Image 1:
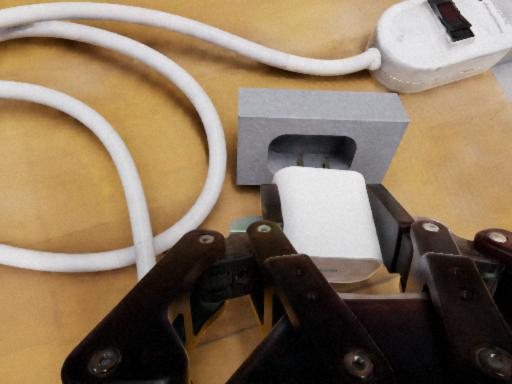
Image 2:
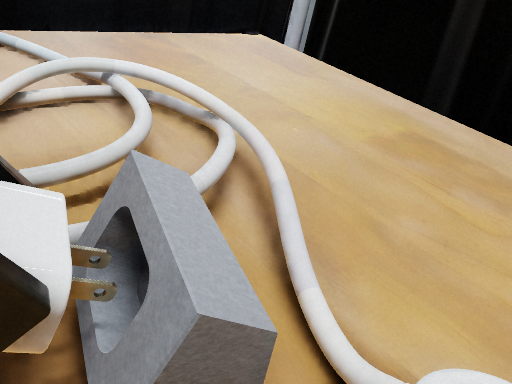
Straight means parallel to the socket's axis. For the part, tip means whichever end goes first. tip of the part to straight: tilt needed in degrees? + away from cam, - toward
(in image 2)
+4°
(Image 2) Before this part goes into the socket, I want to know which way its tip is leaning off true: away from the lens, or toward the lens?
Toward the lens
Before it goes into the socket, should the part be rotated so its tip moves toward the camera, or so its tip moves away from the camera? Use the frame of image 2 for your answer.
It should be rotated so its tip moves away from the camera.
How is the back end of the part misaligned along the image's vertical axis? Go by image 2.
Tilted down
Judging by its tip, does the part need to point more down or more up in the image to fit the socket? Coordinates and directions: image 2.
down
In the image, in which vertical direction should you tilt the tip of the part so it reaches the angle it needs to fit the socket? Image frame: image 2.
Down
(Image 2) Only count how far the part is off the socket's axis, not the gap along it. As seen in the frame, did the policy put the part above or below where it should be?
Below
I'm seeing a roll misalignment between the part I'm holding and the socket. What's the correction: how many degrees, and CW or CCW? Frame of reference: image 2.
6° CCW
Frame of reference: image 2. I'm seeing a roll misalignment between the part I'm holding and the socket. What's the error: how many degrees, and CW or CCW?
6° CW
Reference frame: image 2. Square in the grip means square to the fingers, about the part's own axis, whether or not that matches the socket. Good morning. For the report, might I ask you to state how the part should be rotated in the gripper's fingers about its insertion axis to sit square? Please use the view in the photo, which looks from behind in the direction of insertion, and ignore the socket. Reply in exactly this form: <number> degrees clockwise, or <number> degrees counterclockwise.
8 degrees counterclockwise
